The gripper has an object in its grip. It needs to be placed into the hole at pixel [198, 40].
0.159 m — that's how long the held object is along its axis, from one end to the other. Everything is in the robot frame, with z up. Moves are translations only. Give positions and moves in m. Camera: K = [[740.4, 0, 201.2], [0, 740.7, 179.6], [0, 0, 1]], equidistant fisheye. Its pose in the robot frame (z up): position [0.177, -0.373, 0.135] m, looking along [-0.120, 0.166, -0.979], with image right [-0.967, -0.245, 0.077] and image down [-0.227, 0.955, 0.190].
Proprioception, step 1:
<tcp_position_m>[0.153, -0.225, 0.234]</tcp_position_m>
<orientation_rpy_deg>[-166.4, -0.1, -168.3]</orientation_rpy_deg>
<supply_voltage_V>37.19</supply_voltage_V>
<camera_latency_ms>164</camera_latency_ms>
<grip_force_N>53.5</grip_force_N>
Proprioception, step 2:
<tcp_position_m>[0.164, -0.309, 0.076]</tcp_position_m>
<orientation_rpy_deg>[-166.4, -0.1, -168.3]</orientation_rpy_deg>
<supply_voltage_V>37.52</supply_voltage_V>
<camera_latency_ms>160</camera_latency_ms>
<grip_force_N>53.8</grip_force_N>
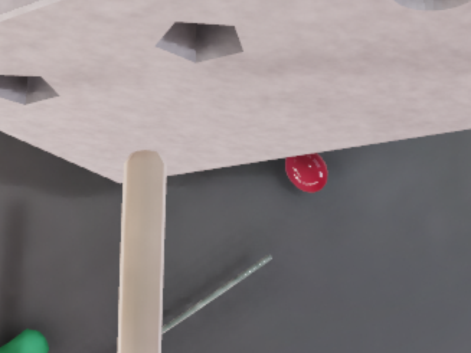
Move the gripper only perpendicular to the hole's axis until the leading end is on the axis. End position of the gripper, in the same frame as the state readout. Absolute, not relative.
[0.160, -0.314, 0.084]

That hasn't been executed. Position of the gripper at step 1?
[0.153, -0.225, 0.234]

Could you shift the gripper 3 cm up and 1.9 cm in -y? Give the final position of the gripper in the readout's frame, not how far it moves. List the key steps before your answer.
Now at [0.164, -0.309, 0.076]
Move by [0.000, -0.019, 0.030]
x: 0.164 + 0.000 = 0.164
y: -0.309 - 0.019 = -0.328
z: 0.076 + 0.030 = 0.106
Answer: [0.164, -0.328, 0.106]
